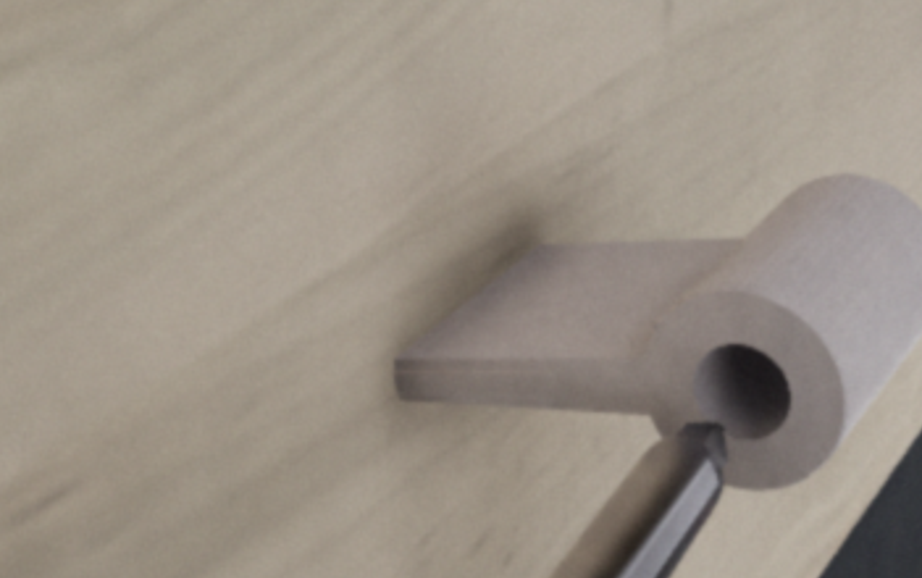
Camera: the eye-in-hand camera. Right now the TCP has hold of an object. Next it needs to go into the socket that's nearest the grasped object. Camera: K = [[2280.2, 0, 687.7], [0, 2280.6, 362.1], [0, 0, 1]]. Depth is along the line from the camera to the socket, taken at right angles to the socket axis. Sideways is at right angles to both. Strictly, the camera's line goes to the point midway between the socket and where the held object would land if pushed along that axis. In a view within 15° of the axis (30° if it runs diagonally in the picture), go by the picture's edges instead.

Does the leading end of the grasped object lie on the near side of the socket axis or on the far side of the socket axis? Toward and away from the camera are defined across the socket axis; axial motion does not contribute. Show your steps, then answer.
Leading end at (714, 431), socket at (741, 392)
Gap along the axis ≈ 4.0 mm
Pushed straight in, it lands at (725, 418)
Its miss has a component of 29.8 px to the far side
Scale that way ≈ 7.14 px/mm
Offset = 29.8 / 7.14 = 4.2 mm
=> Far side
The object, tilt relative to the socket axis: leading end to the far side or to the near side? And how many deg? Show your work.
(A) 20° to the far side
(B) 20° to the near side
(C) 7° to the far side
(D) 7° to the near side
If it were straight, the object would be seen about 32° from end-on
It's seen about 25° from end-on
Its back end leans 32 - 25 = 7° to the near side, so its leading end points to the far side
=> C
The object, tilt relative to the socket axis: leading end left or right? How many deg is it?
Left, 2°
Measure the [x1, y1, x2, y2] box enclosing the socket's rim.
[693, 344, 790, 440]
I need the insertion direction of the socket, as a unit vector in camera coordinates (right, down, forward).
[0.36, -0.37, 0.86]
